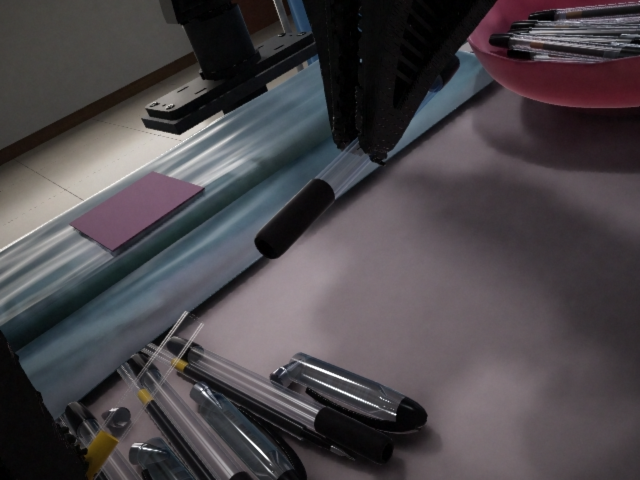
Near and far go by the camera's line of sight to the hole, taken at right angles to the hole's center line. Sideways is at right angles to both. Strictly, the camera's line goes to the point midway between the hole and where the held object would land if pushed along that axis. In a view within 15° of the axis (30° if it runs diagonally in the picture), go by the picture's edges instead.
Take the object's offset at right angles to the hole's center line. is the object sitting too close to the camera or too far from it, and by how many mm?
too close to the camera, 2.8 mm

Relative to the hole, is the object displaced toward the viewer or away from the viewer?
Toward the viewer

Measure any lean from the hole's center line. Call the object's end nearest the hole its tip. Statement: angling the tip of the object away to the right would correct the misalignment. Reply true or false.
true

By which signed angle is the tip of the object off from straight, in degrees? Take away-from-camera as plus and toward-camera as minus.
-10°

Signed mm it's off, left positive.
1.5 mm

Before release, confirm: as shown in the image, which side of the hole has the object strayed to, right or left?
Left

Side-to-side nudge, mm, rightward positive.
1.5 mm
